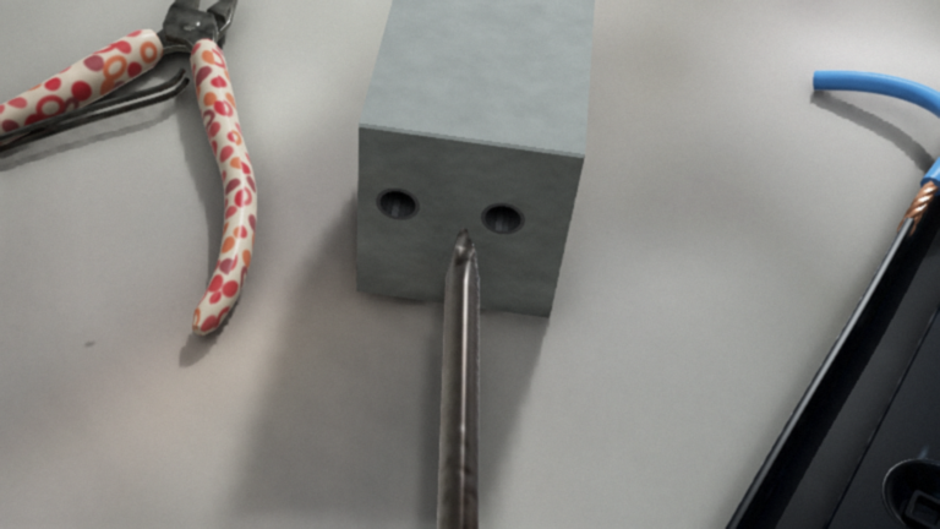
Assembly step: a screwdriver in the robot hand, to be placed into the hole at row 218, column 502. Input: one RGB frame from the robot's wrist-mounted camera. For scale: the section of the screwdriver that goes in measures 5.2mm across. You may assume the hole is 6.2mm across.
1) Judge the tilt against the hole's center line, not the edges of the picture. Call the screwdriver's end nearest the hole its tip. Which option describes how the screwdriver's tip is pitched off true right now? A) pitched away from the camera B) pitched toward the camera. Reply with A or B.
A
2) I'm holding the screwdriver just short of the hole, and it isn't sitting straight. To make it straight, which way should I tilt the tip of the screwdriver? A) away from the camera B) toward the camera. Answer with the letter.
B
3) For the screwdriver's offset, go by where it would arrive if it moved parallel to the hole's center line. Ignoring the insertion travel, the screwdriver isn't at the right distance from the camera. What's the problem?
It's too close to the camera.
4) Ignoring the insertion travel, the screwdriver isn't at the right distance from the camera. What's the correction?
Move it farther from the camera.
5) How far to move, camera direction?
7.3 mm away from the camera.
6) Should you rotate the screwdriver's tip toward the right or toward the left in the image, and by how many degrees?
Toward the right, 5.6°
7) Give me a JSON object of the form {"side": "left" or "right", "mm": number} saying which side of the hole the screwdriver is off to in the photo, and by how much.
{"side": "left", "mm": 6.1}
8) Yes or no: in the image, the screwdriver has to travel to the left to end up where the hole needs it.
No
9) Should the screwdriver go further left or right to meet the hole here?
right
